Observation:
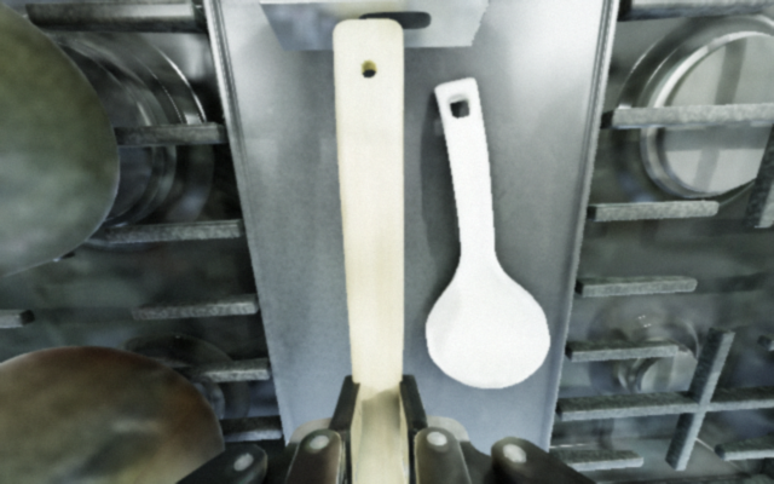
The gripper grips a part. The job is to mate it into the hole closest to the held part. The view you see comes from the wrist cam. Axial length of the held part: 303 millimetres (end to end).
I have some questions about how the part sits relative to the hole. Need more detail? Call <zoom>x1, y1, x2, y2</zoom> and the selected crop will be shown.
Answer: <zoom>190, 0, 500, 310</zoom>
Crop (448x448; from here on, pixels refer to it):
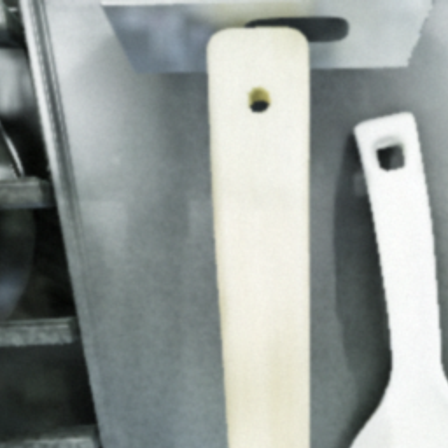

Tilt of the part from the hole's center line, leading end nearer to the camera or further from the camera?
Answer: Nearer

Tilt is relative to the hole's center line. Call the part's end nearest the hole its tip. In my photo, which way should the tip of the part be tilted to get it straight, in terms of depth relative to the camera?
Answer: Away from the camera

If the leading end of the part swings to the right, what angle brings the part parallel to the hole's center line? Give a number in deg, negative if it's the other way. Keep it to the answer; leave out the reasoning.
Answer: 0

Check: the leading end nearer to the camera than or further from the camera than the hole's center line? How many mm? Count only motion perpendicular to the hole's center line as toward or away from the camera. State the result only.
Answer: 1.2 mm nearer

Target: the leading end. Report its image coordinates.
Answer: (257, 35)

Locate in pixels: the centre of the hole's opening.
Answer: (296, 30)

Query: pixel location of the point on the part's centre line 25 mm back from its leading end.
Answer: (261, 135)

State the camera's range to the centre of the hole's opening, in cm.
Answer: 12.9 cm

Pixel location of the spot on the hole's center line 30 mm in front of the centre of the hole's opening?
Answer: (300, 142)

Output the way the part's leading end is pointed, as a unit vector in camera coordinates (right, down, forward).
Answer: [-0.03, -1.00, -0.06]

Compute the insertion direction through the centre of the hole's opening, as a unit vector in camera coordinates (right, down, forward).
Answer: [-0.04, -1.00, 0.03]

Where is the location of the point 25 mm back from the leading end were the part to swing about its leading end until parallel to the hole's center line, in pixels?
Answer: (260, 129)

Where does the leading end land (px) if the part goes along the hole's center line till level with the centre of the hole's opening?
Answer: (257, 28)
